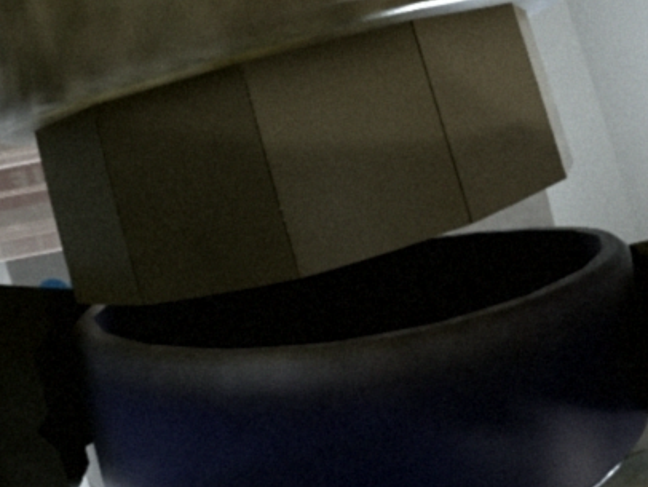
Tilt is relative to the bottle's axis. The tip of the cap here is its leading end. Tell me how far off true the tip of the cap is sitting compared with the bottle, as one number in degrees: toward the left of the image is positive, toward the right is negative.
-6.9°
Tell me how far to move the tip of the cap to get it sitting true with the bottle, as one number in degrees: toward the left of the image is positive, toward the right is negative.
6.9°
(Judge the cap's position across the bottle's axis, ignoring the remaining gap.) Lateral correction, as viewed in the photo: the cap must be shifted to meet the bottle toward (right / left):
Left
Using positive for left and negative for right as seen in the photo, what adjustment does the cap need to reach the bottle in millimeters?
+0.7 mm
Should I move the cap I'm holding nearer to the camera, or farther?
I should move it nearer.
